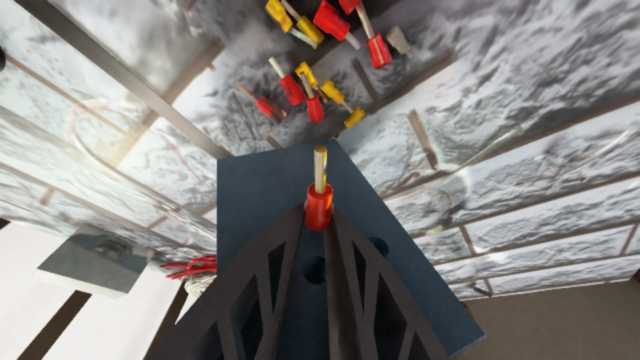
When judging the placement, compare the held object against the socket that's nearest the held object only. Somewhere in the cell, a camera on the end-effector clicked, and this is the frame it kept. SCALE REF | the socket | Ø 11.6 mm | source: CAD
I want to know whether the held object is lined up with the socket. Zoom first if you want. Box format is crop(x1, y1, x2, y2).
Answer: crop(230, 120, 450, 340)
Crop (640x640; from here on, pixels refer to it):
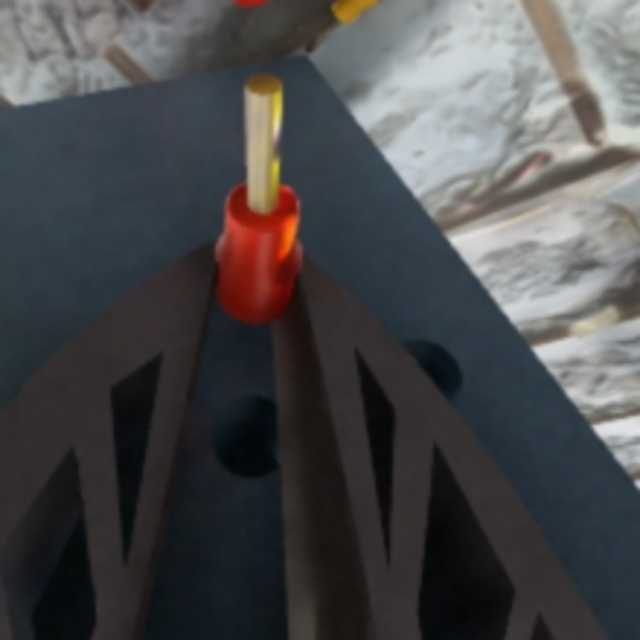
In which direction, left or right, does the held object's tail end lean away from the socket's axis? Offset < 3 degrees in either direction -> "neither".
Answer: neither
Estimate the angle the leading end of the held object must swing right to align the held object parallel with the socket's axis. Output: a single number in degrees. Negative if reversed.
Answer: 1
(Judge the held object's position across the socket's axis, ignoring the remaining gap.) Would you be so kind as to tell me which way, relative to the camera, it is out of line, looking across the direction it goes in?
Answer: Away from the camera
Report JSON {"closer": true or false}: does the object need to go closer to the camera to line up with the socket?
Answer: {"closer": true}
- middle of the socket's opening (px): (251, 434)
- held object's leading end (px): (256, 289)
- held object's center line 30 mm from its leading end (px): (270, 106)
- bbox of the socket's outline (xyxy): [211, 395, 292, 477]
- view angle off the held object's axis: 35 degrees
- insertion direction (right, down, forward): [-0.03, 0.72, 0.69]
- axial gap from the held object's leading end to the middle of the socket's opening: 21.5 mm
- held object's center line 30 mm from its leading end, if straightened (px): (263, 105)
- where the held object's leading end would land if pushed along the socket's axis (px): (253, 370)
